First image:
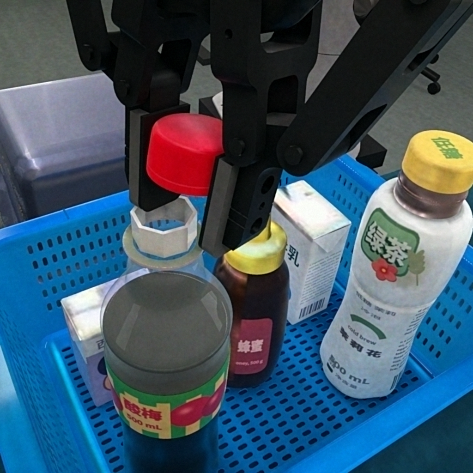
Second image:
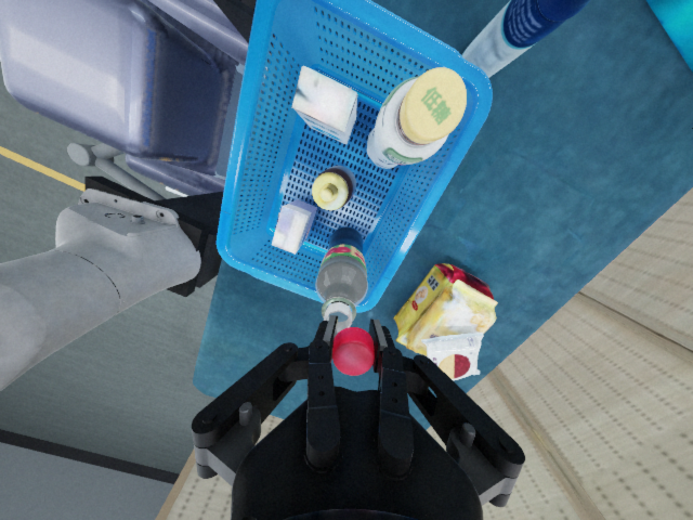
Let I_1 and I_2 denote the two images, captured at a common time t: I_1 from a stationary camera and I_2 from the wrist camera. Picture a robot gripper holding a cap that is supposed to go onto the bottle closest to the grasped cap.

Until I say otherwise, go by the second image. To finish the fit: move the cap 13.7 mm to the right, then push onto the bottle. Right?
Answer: No. That move goes the wrong way. Swing the cap's rear end 9 deg away from the viewer, pivoting on its leading end. Move the cap 13.7 mm to the left. Then guide it straight on.
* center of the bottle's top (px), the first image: [164, 211]
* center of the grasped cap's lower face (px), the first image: [192, 172]
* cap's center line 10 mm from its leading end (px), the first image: [195, 146]
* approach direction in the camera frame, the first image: [-0.07, 0.73, 0.68]
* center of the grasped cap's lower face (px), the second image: [353, 344]
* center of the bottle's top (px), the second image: [337, 322]
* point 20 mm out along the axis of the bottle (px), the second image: [336, 339]
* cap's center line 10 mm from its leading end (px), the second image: [353, 353]
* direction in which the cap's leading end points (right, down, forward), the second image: [0.03, -0.24, 0.97]
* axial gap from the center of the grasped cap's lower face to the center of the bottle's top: 25.0 mm
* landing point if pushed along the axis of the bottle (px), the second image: [353, 322]
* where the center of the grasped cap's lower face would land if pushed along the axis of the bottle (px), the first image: [191, 227]
